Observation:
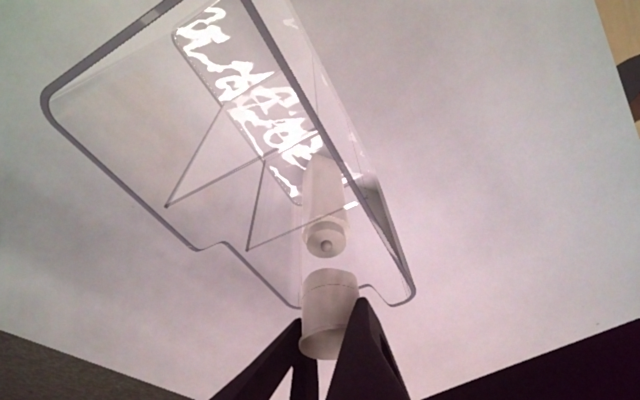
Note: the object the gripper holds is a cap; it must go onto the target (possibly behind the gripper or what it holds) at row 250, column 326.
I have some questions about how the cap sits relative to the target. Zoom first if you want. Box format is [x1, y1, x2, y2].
[250, 210, 410, 370]
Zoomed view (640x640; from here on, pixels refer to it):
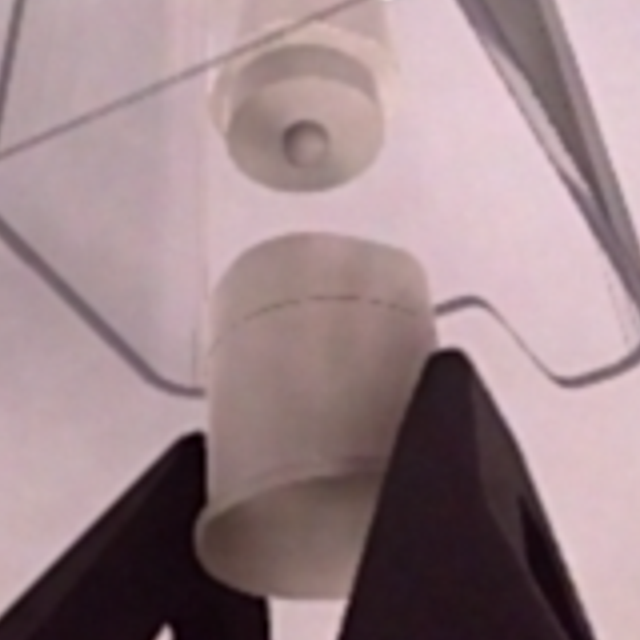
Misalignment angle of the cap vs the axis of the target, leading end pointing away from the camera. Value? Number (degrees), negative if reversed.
-6
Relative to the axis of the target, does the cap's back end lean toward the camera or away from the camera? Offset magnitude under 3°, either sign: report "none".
away
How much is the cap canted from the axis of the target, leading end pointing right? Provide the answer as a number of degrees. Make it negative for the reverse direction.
-1
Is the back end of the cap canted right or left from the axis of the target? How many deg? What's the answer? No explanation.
right, 1°
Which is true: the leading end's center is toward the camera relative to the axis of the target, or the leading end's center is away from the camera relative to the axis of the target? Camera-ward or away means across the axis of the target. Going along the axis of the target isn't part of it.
away
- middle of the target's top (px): [307, 160]
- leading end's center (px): [316, 297]
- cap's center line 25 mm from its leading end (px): [339, 529]
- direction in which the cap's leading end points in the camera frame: [-0.06, -0.67, 0.74]
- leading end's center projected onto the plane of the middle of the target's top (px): [307, 177]
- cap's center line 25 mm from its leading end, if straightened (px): [334, 516]
